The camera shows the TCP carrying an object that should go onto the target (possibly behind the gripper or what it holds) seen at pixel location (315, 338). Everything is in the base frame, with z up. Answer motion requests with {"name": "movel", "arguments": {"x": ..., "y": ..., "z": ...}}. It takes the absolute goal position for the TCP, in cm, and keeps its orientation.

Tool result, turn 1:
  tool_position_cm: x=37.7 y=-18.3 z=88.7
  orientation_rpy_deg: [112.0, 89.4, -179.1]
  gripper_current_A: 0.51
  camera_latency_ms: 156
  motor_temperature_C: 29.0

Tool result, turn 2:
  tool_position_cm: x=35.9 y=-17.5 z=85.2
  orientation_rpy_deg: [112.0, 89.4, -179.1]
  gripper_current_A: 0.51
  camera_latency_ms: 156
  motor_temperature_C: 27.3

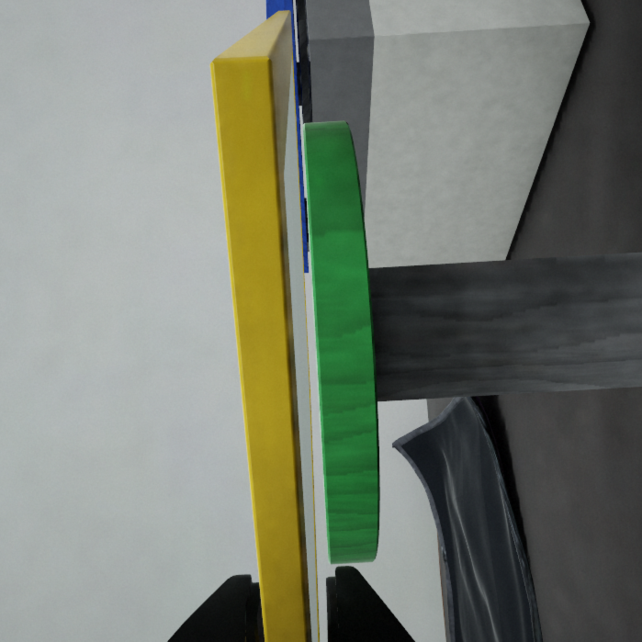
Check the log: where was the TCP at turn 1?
x=37.7 y=-18.3 z=88.7
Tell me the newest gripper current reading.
0.51 A
